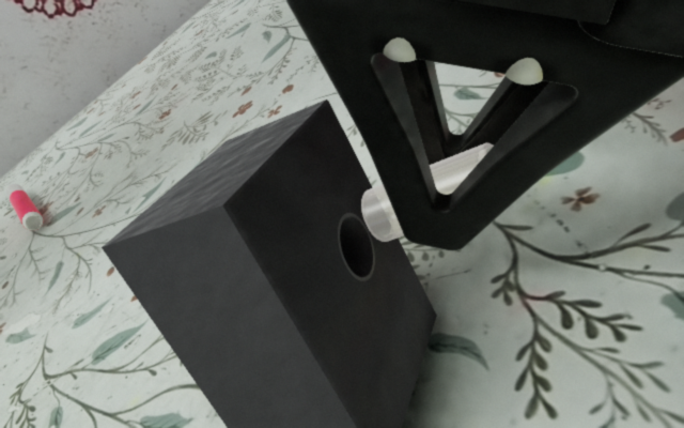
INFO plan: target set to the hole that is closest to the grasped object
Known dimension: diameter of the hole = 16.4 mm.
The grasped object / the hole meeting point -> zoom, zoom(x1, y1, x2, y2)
zoom(290, 130, 470, 310)
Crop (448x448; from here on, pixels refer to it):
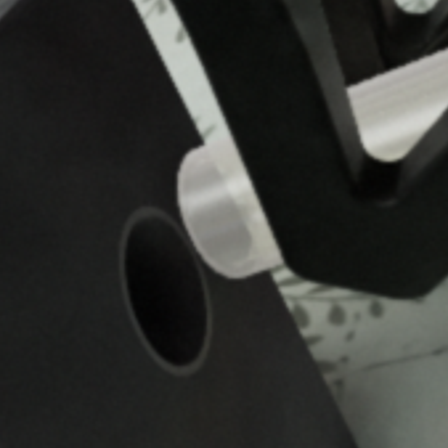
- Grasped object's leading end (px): (218, 213)
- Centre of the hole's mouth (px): (167, 290)
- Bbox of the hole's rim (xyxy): [125, 215, 206, 366]
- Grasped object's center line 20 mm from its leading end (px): (373, 155)
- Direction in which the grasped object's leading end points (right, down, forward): [-0.78, 0.30, 0.55]
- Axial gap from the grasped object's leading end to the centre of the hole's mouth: 3.0 mm
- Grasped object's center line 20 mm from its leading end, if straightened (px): (383, 165)
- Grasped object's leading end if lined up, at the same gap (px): (191, 283)
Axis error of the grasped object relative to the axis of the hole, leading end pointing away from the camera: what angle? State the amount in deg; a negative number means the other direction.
5
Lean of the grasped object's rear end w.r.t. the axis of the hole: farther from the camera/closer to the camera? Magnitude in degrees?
Closer, 5°
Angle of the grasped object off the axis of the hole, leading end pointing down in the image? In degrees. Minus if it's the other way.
3
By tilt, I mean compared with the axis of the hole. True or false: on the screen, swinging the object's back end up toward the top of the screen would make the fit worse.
True
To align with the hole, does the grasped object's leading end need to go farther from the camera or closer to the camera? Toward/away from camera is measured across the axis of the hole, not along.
Closer
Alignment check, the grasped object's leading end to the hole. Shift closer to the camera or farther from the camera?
Closer
